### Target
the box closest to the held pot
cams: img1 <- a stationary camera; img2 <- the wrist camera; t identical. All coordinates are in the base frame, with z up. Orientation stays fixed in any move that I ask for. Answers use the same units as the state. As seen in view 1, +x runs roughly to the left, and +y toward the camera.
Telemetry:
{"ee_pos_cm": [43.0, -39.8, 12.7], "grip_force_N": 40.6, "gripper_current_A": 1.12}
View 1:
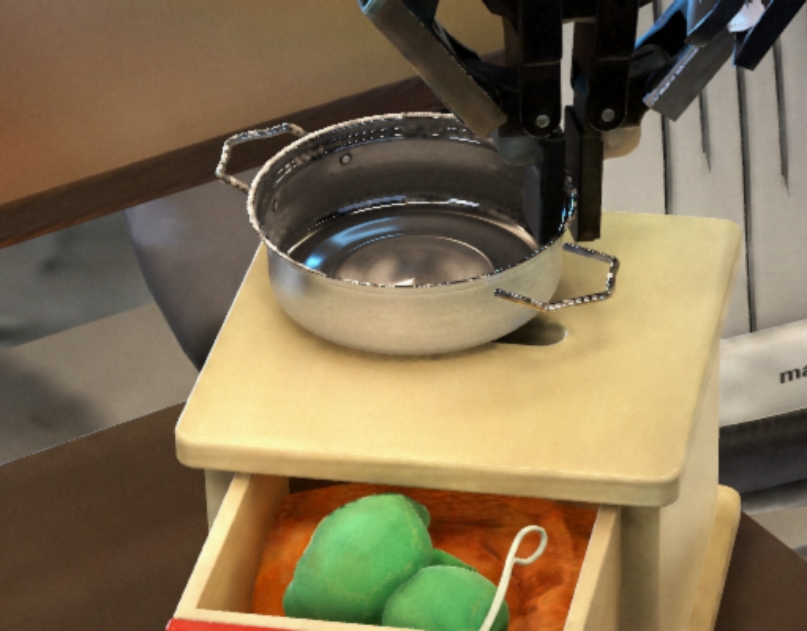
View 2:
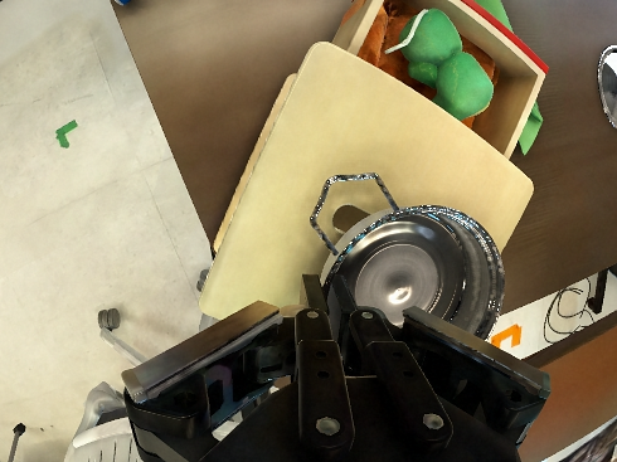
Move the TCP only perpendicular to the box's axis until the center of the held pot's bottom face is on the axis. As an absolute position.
[41.5, -37.5, 12.7]
